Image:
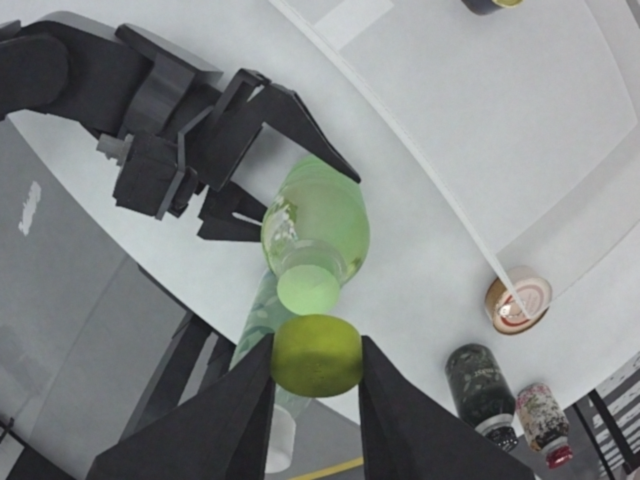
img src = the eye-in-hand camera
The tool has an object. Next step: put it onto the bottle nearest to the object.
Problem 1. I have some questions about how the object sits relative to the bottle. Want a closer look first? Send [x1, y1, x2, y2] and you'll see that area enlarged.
[220, 280, 380, 440]
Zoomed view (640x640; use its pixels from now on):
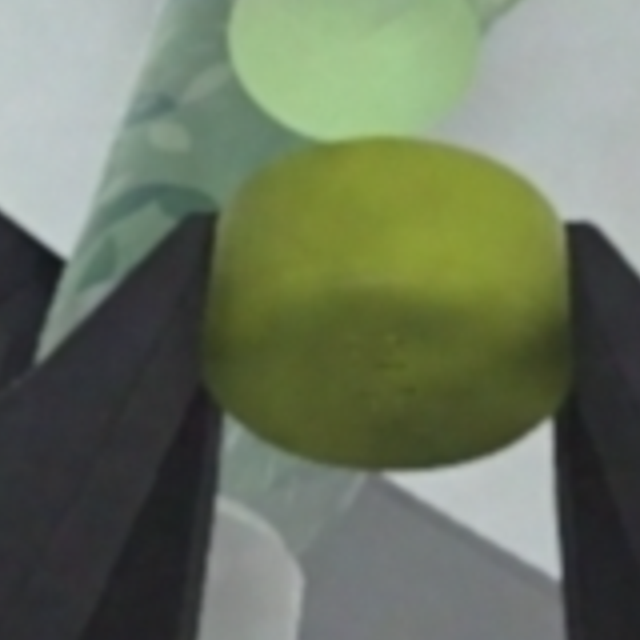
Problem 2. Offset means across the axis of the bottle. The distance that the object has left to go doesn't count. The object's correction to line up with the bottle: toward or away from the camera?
Toward
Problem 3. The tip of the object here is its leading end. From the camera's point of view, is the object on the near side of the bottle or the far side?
The far side.
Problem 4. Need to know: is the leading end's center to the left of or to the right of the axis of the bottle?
Right
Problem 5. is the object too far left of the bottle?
no
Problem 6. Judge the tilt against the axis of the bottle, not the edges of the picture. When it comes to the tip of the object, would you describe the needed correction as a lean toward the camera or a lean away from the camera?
Away
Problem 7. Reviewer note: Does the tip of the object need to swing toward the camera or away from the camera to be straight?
The tip needs to swing 7° away from the camera.
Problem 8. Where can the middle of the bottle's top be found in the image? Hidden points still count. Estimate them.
[353, 47]
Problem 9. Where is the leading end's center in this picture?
[391, 258]
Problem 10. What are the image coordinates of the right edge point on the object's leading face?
[565, 268]
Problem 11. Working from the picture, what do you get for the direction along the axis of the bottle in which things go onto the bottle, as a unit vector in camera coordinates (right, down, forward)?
[0.04, -0.43, 0.90]
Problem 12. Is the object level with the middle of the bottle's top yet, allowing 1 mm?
No
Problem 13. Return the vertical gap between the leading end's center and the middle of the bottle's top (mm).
27.2
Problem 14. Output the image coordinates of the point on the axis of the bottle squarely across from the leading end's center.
[331, 228]
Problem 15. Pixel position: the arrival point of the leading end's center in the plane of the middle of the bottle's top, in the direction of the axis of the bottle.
[402, 75]
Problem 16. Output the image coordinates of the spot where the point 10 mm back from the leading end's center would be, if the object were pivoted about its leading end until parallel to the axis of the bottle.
[385, 343]
